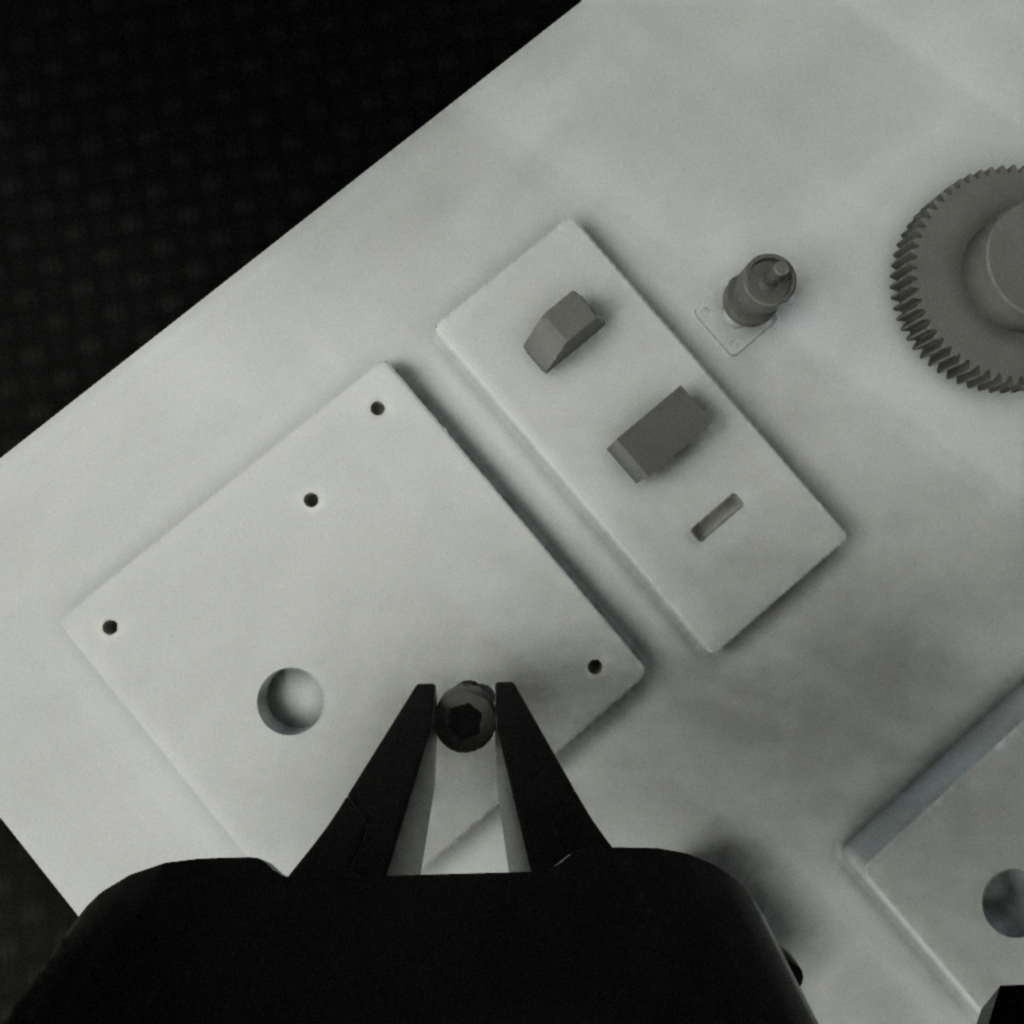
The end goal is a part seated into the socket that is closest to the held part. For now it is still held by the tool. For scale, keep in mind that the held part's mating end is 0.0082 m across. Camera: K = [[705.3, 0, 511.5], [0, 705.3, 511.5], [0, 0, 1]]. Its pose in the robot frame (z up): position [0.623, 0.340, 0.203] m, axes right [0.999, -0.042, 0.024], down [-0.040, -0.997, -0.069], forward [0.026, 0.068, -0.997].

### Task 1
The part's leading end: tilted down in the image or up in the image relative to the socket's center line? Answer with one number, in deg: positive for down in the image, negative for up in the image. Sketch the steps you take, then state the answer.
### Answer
Leading end at (468, 696)
20 mm back along its center line: (466, 713)
If it were straight, that would be at (464, 714)
The difference has a component of 0.9 px up in the image
At about 4.64 px/mm, that's 0.9 / 4.64 = 0.2 mm
Its back end leans asin(0.2 / 20) = 1° that way, so its leading end points down in the image
Final answer: 1
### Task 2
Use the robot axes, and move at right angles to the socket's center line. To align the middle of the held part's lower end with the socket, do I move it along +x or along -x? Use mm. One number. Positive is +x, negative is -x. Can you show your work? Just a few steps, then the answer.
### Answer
Move right ≈ 2.5 mm, along [1.00, -0.04, 0.00]
Move down in the image ≈ 3.1 mm, along [-0.04, -1.00, 0.00]
x: 2.5 × 1.0 + 3.1 × -0.04 = 2.4 mm
Final answer: 2.4
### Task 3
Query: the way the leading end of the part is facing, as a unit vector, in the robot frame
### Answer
[-0.01, -0.01, -1.00]
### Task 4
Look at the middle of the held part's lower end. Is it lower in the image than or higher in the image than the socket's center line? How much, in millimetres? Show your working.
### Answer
Leading end at (468, 696), socket at (479, 700)
Gap along the axis ≈ 11.0 mm
Pushed straight in, it lands at (469, 688)
Its miss has a component of 12.1 px up in the image
Scale that way ≈ 3.86 px/mm
Offset = 12.1 / 3.86 = 3.1 mm
Final answer: 3.1 mm higher
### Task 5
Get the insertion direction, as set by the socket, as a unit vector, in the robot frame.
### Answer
[0.00, 0.00, -1.00]
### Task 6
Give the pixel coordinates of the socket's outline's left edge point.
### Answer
(462, 701)
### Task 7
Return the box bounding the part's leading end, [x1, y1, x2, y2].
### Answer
[451, 679, 485, 713]
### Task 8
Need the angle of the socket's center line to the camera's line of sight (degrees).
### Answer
11
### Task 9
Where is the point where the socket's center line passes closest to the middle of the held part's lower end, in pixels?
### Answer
(478, 709)
